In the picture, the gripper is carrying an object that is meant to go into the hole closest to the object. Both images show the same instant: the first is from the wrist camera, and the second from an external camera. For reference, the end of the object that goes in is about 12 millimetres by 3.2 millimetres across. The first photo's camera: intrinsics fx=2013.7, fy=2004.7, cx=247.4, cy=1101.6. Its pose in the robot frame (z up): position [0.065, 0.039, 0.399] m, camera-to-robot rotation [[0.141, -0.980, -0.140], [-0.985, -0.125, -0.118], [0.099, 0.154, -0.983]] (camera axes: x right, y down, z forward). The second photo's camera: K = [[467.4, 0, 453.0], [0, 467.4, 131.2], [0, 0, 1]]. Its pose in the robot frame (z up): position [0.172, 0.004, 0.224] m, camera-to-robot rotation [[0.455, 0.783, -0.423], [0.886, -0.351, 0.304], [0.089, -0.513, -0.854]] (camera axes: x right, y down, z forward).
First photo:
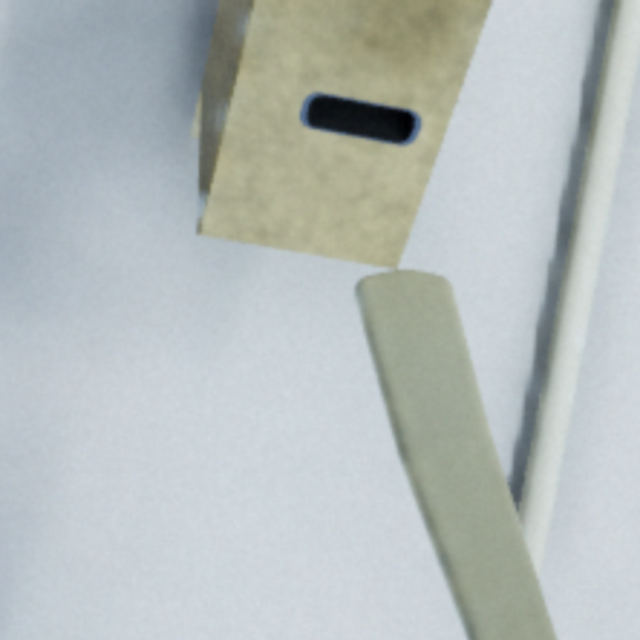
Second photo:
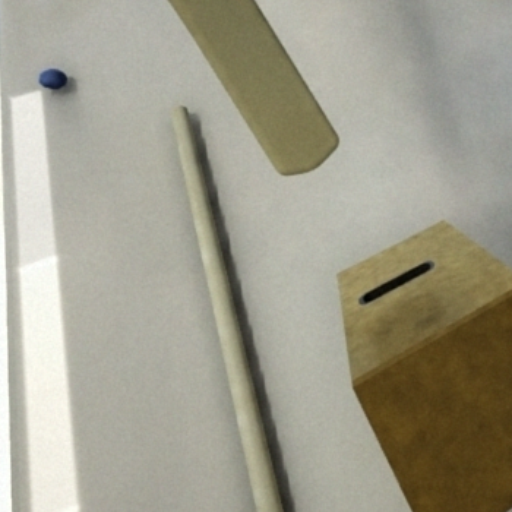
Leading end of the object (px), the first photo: (399, 276)
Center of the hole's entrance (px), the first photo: (360, 119)
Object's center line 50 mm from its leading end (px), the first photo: (466, 567)
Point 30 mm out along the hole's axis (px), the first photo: (363, 299)
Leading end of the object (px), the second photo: (316, 167)
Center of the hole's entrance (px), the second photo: (397, 282)
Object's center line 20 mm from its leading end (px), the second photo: (256, 64)
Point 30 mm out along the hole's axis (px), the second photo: (330, 133)
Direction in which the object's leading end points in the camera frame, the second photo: [0.41, 0.87, 0.30]
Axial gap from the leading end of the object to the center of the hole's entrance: 25.4 mm
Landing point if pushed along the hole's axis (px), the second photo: (375, 293)
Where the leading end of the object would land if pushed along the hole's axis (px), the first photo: (395, 125)

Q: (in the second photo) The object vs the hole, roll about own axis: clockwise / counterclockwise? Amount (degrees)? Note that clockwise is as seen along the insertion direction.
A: Counterclockwise, 8.0 deg

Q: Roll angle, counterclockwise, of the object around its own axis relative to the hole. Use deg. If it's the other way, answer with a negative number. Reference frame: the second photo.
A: 8.0

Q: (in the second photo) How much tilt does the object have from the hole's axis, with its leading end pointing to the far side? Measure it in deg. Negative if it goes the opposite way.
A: 9.2

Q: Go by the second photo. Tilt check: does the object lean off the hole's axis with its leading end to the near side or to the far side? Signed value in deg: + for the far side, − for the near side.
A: 9.2

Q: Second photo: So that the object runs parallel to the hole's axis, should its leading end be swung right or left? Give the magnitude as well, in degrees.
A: Left, 4.9 deg

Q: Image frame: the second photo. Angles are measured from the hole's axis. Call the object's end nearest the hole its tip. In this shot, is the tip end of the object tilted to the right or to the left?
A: It's tilted to the right.

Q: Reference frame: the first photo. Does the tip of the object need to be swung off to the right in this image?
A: Yes.
